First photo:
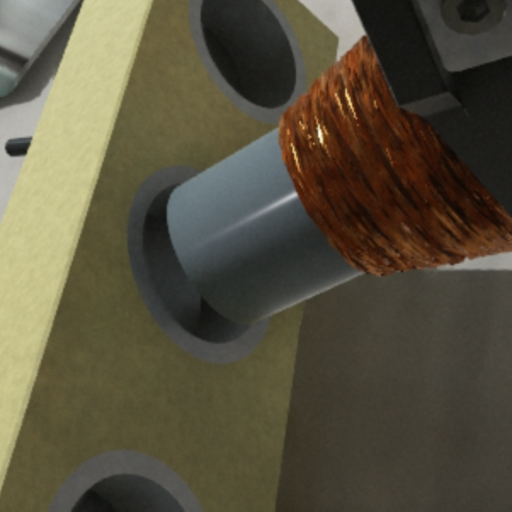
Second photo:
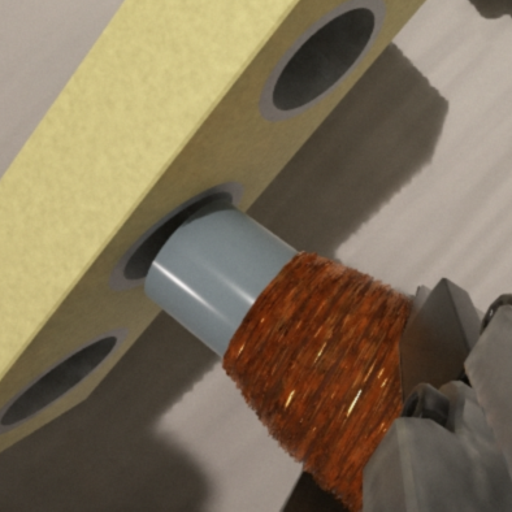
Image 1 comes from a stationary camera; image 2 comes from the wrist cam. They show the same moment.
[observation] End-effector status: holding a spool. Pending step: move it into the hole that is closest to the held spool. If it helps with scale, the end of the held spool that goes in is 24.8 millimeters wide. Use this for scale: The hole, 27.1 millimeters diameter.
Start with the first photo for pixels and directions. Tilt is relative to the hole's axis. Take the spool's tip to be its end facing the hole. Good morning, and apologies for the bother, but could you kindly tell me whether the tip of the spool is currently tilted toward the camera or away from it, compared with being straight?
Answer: Toward

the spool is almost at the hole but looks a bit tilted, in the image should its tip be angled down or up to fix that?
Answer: its tip should be angled up.

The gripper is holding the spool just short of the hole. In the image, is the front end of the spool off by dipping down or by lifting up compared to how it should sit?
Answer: down
